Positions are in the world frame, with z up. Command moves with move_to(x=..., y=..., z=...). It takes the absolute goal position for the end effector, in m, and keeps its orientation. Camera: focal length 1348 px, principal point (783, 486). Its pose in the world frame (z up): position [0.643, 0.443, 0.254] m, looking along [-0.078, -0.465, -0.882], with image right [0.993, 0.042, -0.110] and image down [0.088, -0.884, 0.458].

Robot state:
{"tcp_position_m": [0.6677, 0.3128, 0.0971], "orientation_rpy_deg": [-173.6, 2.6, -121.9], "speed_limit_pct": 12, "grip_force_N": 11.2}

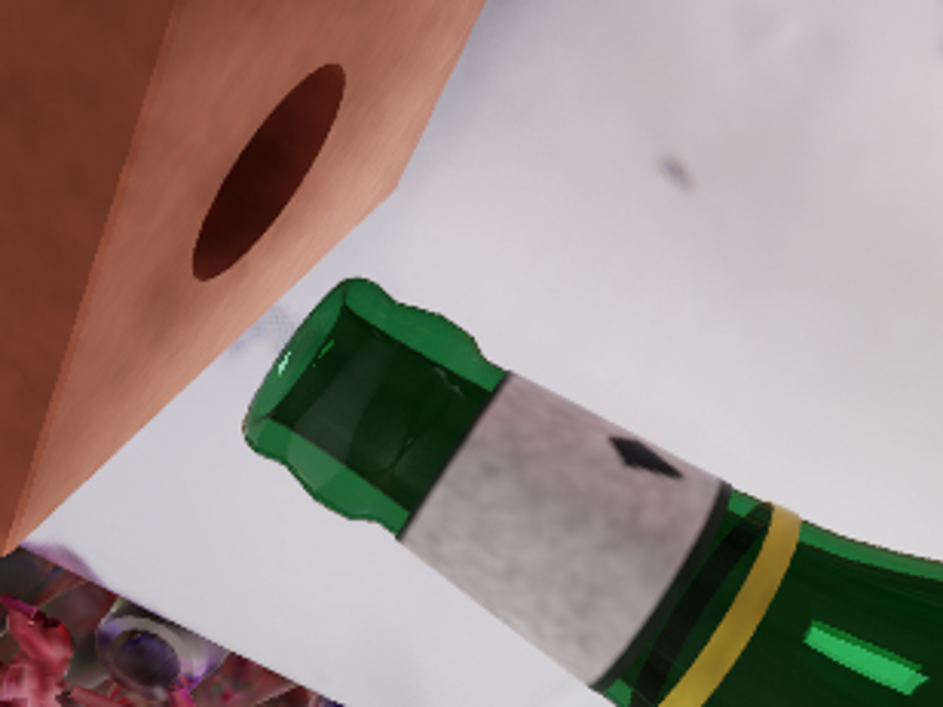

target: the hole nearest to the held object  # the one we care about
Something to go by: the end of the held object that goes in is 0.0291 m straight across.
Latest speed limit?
12%

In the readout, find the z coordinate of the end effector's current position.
0.0971

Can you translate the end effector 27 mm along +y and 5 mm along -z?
move_to(x=0.6677, y=0.3398, z=0.0921)
